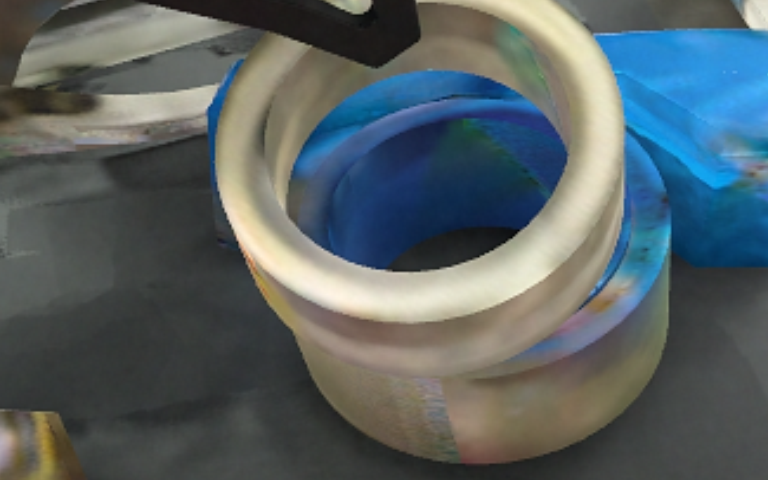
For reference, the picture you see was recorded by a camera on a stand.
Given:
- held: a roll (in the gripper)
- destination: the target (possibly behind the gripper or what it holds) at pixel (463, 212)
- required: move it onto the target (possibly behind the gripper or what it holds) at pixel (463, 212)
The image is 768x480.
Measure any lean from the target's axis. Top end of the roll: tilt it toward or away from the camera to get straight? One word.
away

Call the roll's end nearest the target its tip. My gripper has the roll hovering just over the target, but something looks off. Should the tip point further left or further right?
Further left.

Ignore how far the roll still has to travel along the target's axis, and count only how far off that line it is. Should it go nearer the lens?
No

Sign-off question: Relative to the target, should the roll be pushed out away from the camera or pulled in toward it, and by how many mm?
Out away from the camera, 11.1 mm

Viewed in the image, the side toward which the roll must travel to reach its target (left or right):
Right

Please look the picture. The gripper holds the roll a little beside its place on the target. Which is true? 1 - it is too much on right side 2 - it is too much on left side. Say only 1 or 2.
2
